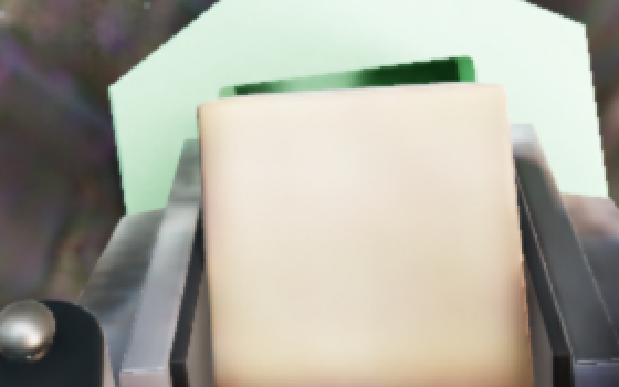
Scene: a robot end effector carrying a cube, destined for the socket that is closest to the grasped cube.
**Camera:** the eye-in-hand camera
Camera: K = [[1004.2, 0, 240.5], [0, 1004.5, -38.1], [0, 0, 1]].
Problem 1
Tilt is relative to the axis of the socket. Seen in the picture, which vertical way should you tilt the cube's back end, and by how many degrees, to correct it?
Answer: Down, 8°
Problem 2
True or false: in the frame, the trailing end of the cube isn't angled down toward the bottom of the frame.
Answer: True
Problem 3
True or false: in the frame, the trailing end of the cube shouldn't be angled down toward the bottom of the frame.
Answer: False
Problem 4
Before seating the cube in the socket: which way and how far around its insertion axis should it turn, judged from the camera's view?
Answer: counterclockwise 4°
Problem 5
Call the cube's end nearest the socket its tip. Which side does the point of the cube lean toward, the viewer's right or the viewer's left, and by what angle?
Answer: The viewer's right, 2°
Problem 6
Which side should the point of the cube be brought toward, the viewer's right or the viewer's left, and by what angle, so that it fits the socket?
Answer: The viewer's left, 2°
